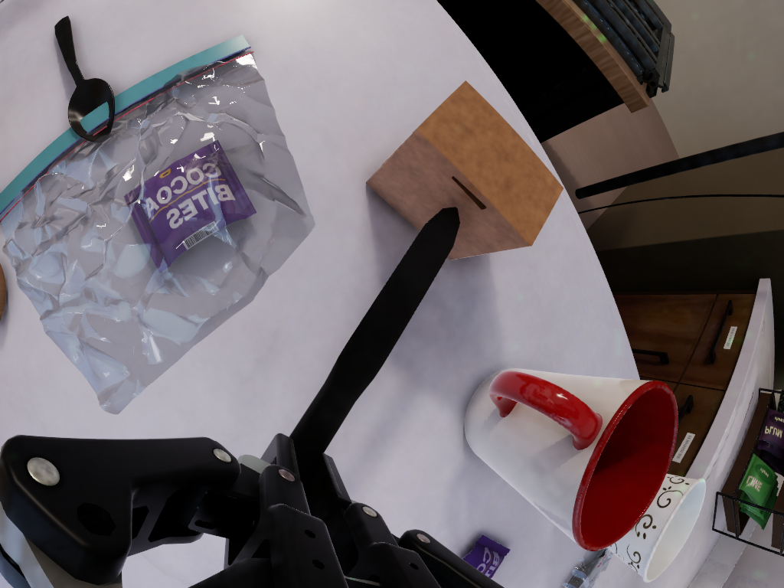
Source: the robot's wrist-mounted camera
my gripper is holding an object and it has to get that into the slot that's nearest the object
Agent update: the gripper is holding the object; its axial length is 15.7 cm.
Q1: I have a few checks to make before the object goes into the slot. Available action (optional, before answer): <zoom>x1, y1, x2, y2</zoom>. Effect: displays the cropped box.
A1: <zoom>310, 170, 510, 370</zoom>
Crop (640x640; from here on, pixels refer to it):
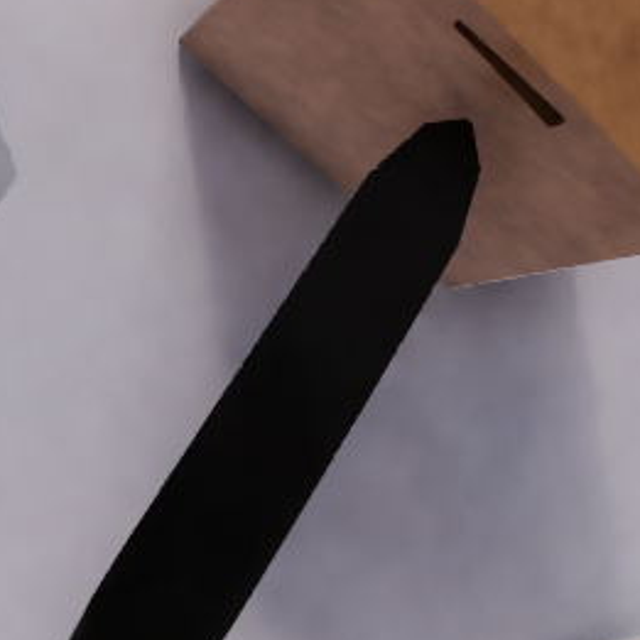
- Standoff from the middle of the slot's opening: 3.1 mm
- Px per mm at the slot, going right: 7.7
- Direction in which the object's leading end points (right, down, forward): [0.53, -0.82, 0.20]
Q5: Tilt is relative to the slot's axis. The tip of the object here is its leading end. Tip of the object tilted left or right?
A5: Left
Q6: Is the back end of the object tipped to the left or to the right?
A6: right
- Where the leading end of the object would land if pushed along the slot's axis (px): (480, 105)
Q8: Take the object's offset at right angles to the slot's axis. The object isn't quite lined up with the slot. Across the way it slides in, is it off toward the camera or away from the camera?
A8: away
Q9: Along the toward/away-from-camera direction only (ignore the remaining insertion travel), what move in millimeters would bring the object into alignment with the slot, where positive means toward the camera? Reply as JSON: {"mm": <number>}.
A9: {"mm": 10.2}
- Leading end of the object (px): (469, 120)
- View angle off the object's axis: 61 degrees
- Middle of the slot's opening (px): (506, 75)
